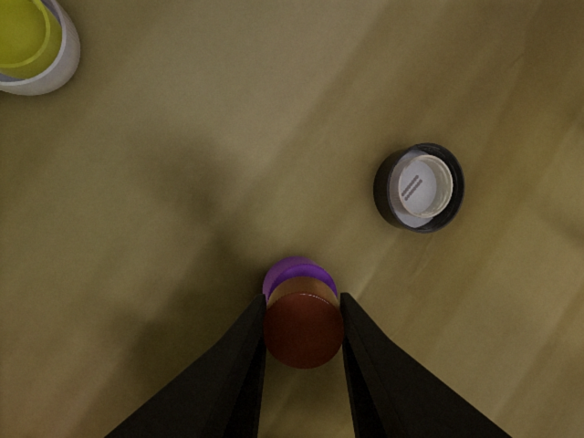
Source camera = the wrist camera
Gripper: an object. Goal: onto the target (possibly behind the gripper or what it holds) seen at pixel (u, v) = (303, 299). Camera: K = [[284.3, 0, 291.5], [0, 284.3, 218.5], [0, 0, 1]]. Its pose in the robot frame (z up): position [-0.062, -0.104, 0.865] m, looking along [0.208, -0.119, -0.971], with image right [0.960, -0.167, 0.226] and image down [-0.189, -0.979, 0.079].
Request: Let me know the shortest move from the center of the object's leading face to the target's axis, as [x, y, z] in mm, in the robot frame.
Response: [2.3, 1.9, 0.0]
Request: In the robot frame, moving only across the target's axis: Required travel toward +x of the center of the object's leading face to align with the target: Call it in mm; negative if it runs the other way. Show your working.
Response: Move to the right ≈ 1.9 mm, along [0.99, -0.17, 0.00]
Move toward the bottom of the picture ≈ -2.3 mm, along [-0.17, -0.99, 0.00]
x: 1.9 × 0.99 + -2.3 × -0.17 = 2.3 mm
So: 2.3
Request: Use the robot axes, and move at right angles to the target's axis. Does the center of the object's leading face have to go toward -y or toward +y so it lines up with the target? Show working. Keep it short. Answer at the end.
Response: Move to the right ≈ 1.9 mm, along [0.99, -0.17, 0.00]
Move toward the bottom of the picture ≈ -2.3 mm, along [-0.17, -0.99, 0.00]
y: 1.9 × -0.17 + -2.3 × -0.99 = 2.0 mm
So: +y
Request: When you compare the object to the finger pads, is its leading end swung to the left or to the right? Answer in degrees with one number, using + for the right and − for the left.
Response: 0
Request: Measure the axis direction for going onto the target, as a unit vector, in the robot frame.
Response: [0.00, 0.00, -1.00]
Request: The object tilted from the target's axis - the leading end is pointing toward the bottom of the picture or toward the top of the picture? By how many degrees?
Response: 3 deg up
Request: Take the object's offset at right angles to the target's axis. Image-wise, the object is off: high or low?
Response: Low
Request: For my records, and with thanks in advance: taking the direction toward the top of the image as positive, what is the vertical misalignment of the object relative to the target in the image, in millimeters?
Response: -2.3 mm
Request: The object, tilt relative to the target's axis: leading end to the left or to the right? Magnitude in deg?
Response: 15 deg right
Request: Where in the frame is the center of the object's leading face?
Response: (303, 310)
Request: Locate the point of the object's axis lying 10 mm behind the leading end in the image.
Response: (303, 322)
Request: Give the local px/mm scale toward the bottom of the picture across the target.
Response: 2.3
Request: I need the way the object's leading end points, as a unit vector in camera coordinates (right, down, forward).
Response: [0.04, -0.13, 0.99]
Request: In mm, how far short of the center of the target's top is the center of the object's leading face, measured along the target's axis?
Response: 5.7 mm
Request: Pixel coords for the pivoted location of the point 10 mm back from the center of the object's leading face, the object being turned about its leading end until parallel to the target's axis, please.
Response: (310, 321)
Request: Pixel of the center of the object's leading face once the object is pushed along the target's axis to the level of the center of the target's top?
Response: (299, 305)
